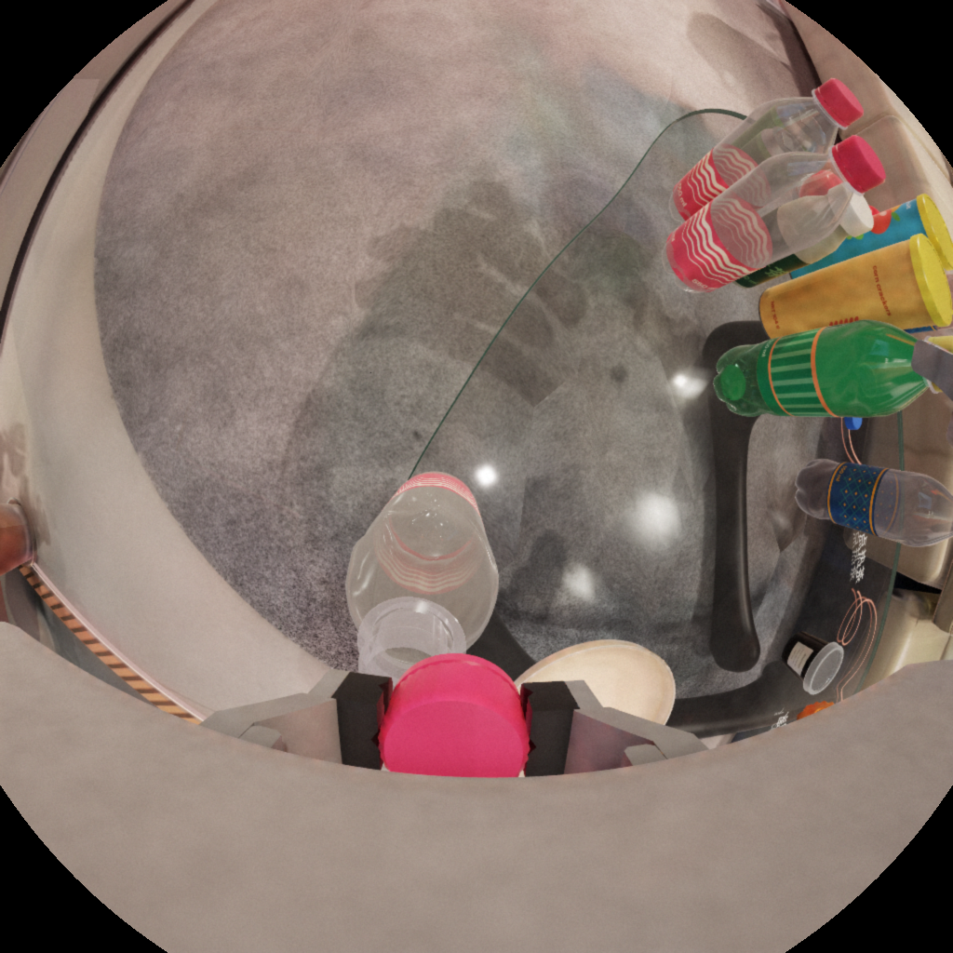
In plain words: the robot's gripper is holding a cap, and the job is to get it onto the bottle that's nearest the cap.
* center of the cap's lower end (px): [456, 710]
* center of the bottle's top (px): [405, 680]
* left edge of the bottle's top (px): [357, 674]
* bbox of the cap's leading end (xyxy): [391, 653, 520, 759]
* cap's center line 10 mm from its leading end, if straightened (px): [457, 739]
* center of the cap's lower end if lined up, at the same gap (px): [401, 707]
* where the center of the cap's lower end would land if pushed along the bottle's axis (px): [455, 683]

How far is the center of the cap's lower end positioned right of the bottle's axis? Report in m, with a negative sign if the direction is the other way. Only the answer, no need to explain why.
0.0129

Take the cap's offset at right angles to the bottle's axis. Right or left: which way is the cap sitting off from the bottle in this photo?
right

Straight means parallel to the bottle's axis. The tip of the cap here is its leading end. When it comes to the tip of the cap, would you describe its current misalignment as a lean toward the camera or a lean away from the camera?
Away

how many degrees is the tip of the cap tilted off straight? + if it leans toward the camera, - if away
-11°

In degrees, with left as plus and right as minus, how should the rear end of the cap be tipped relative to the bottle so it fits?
-4°

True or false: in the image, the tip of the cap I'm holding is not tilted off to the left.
True
